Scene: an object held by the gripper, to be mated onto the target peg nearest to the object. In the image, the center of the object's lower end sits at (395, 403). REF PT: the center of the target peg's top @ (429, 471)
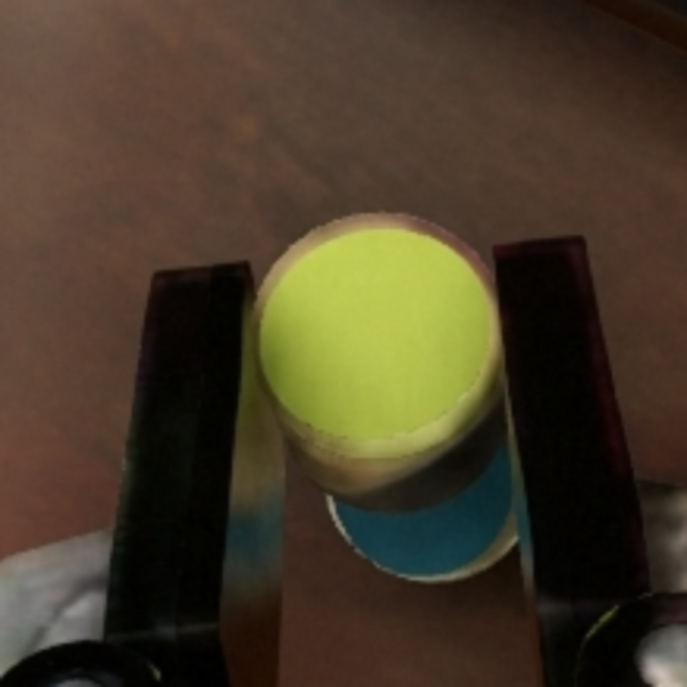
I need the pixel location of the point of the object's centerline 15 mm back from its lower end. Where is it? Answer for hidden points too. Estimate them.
(381, 348)

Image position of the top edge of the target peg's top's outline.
(429, 363)

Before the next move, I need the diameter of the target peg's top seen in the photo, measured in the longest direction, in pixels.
216 px

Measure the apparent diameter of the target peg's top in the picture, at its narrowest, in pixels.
212 px

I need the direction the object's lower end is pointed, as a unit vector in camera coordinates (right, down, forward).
[0.06, 0.31, 0.95]

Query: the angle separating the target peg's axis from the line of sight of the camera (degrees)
4 degrees

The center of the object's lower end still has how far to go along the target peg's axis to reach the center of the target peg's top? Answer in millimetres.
Unclear when looking along the axis: roughly 7 to 26 mm. A look from the side would help.

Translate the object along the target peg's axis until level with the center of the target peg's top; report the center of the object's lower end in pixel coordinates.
(401, 415)

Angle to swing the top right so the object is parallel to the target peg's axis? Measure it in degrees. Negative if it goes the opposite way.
+1

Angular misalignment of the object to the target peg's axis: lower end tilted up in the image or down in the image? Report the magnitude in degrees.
down, 10 degrees

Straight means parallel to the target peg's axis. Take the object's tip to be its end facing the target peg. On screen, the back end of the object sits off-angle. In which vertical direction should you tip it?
Down

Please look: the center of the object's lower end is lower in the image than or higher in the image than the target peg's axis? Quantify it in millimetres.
higher, 5 mm

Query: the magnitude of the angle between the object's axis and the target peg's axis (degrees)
10 degrees
